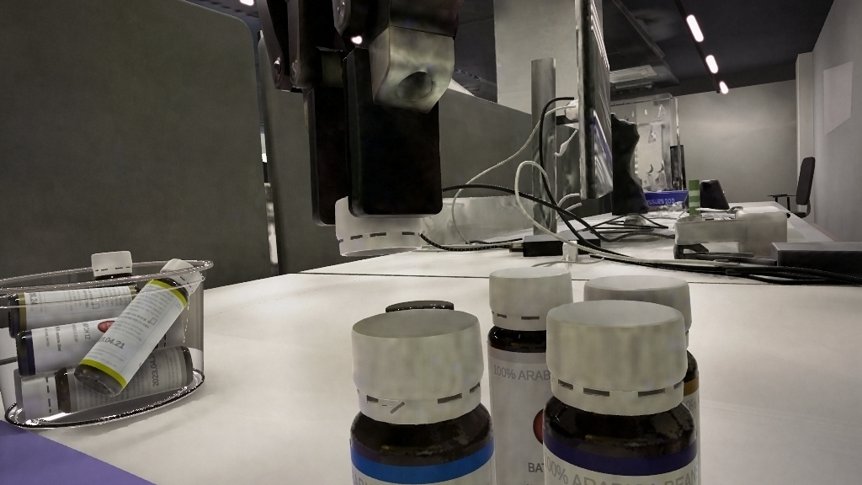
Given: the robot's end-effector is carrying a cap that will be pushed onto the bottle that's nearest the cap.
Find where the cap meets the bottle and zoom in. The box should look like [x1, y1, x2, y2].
[240, 100, 490, 350]
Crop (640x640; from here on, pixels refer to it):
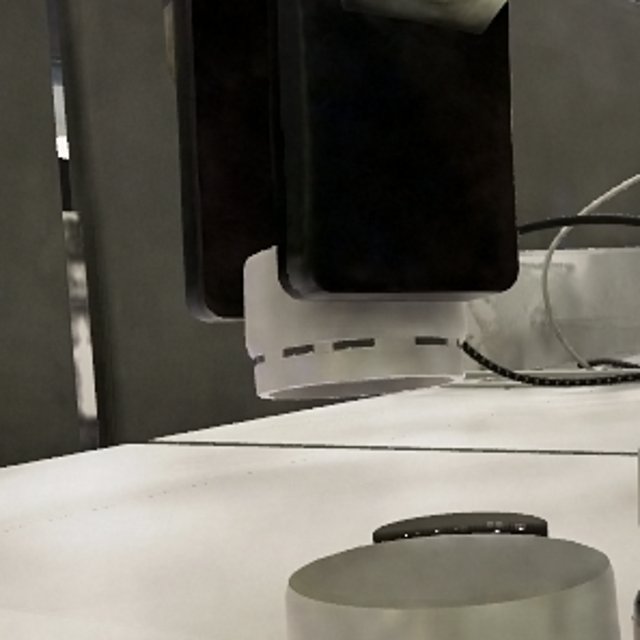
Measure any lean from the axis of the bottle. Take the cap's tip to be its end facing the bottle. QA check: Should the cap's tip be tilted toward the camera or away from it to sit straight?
The tip should be tilted 9° away from the camera.
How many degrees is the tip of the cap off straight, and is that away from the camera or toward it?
9°, toward the camera
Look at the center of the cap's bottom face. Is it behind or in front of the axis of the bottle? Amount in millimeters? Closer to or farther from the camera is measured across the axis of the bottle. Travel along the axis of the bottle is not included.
In front, 4.9 mm
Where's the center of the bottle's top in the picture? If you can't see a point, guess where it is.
(460, 528)
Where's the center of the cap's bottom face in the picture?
(361, 388)
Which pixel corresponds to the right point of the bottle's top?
(548, 522)
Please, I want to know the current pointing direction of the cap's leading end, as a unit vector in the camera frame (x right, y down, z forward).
[0.09, 0.99, -0.09]
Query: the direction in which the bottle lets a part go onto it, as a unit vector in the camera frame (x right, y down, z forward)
[0.06, 1.00, 0.07]
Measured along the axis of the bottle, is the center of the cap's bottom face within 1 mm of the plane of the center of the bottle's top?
No
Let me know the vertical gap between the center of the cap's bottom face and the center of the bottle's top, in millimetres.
15.6 mm
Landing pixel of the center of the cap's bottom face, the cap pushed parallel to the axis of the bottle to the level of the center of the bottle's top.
(371, 543)
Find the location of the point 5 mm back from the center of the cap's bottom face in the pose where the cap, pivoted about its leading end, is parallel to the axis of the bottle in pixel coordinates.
(358, 338)
